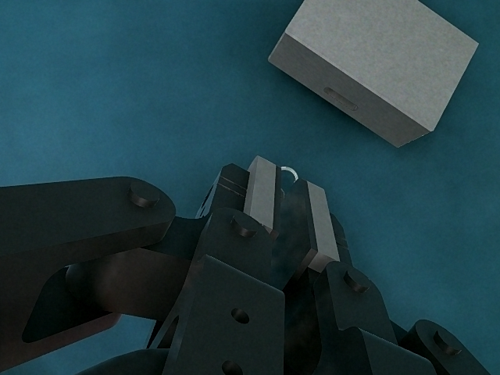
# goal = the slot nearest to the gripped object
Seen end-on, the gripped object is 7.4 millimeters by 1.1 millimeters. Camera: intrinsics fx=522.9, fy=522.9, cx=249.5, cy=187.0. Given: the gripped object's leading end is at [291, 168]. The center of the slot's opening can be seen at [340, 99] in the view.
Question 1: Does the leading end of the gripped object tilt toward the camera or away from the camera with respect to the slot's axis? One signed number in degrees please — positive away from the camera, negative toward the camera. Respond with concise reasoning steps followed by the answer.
If it were straight, the gripped object would be seen about 72° from end-on
It's seen about 99° from end-on
Its tail end leans 99 - 72 = 27° away from the camera, so its leading end points toward the camera
Final answer: -27
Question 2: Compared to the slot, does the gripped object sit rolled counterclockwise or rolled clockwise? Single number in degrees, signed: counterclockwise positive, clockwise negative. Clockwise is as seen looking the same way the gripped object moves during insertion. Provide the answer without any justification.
-5
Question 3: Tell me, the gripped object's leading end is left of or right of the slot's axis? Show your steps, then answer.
Leading end at [291, 168], slot at [340, 99]
Gap along the axis ≈ 24.6 mm
Pushed straight in, it lands at [335, 94]
Its miss has a component of 7.0 px left
Scale that way ≈ 3.65 px/mm
Offset = 7.0 / 3.65 = 1.9 mm
Final answer: Left
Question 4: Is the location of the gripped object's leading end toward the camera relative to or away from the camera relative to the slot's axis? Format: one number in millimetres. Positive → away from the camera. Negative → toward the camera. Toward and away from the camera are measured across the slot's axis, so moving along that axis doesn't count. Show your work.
Leading end at [291, 168], slot at [340, 99]
Gap along the axis ≈ 24.6 mm
Pushed straight in, it lands at [335, 94]
Its miss has a component of 1.0 px toward the camera
Scale that way ≈ 1.72 px/mm
Offset = 1.0 / 1.72 = 0.6 mm
Final answer: -0.6
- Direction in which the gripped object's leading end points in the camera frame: [0.51, -0.83, -0.22]
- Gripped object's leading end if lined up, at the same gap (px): [297, 172]
